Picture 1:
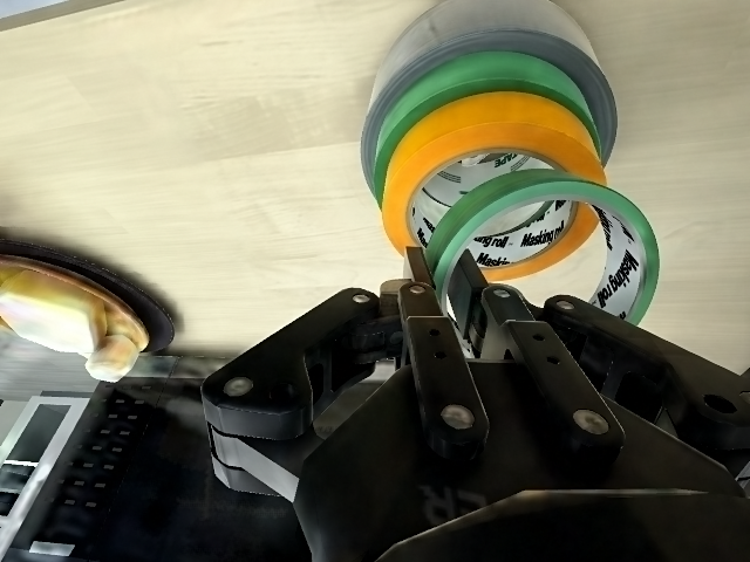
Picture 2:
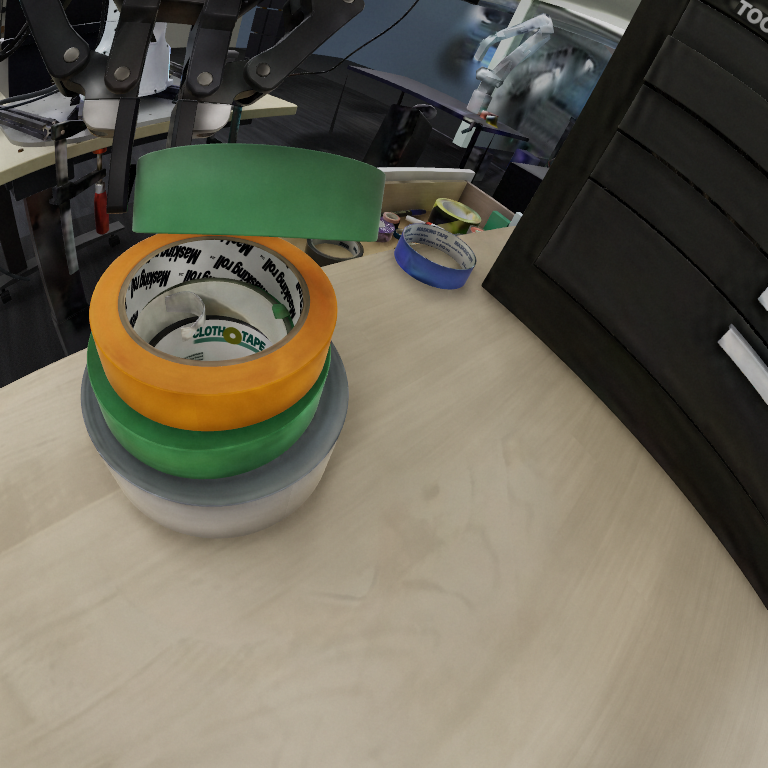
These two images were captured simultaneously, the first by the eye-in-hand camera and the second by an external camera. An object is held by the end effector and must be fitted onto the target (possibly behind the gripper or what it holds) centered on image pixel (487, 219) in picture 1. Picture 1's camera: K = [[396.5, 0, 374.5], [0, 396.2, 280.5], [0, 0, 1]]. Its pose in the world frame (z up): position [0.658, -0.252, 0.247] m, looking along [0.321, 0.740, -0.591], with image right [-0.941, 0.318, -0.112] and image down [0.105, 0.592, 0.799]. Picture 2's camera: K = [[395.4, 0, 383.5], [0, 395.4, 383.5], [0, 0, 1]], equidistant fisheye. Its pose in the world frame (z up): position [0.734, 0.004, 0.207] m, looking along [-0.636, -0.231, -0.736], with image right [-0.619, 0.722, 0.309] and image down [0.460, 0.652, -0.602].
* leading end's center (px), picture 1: (520, 270)
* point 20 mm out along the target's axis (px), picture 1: (490, 250)
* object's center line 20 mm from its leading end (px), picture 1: (537, 289)
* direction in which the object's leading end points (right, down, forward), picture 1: [-0.02, -0.42, 0.91]
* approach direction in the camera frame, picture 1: [0.11, -0.80, 0.59]
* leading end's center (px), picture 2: (255, 230)
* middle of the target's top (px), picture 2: (214, 289)
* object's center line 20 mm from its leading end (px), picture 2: (260, 178)
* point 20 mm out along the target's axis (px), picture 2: (215, 248)
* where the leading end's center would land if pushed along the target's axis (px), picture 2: (248, 288)
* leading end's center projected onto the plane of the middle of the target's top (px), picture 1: (515, 226)
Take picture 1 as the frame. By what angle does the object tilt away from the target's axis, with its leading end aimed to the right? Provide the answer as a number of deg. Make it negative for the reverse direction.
-15
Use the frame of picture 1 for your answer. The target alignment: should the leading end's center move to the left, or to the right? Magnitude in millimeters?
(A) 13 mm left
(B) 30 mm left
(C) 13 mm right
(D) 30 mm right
A
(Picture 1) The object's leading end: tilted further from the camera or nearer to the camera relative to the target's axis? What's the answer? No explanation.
further
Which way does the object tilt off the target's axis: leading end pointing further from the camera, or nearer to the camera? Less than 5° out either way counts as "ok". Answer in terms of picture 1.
further
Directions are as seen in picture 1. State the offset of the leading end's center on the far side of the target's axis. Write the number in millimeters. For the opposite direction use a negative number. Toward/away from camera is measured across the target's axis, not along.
7
